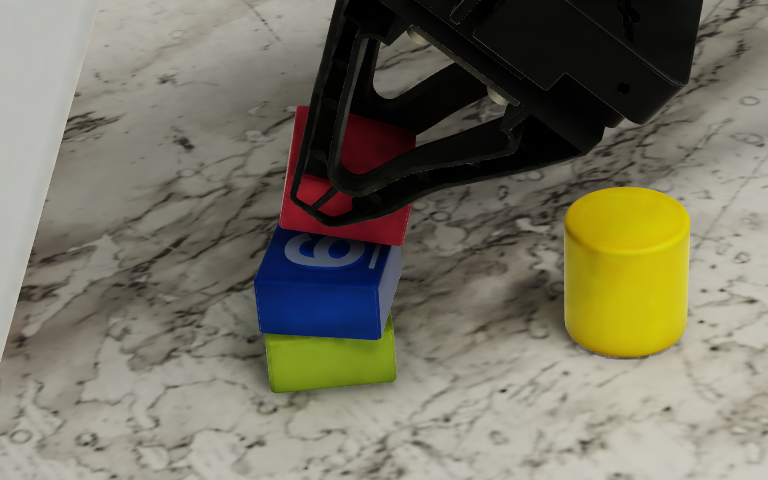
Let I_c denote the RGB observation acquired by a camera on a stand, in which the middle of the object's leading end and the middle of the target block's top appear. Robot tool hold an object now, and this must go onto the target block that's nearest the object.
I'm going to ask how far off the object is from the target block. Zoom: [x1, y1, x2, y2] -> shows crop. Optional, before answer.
[190, 30, 540, 380]
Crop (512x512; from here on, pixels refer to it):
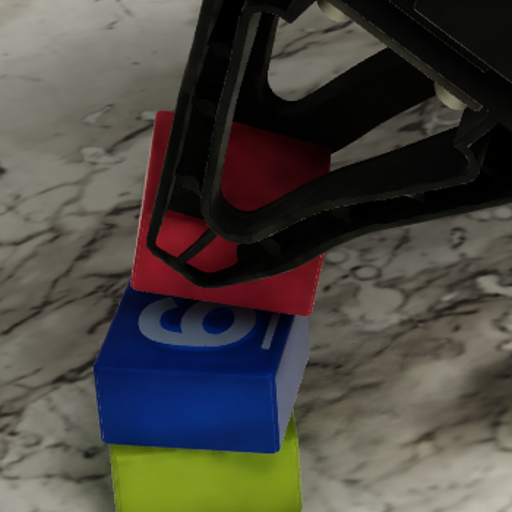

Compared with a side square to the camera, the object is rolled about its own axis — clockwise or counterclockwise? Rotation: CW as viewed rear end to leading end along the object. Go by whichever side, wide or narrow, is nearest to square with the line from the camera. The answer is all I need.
counterclockwise

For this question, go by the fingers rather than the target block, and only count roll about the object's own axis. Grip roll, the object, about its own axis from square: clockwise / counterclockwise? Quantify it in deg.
counterclockwise, 10°

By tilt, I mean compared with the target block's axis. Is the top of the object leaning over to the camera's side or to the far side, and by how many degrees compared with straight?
To the camera's side, 6 degrees.

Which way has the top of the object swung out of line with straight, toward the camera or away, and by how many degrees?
Toward the camera, 6°

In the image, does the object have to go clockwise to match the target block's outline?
Yes.

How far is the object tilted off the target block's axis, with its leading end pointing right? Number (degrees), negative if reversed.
-12

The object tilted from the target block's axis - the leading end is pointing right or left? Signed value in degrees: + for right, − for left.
-12

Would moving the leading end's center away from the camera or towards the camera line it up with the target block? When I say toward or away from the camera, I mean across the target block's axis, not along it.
towards

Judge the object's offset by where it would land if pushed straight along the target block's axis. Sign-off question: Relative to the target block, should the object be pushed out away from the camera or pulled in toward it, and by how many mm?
In toward the camera, 13 mm

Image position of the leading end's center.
(225, 249)

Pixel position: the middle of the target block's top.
(200, 319)

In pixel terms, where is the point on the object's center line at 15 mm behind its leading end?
(239, 175)

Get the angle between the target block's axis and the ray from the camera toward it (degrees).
57°

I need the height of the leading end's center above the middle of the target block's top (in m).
0.005 m

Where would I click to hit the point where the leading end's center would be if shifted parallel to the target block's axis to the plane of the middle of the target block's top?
(227, 275)

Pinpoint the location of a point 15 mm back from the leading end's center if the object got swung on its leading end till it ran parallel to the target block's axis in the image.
(219, 169)

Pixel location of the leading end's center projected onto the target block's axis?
(198, 292)
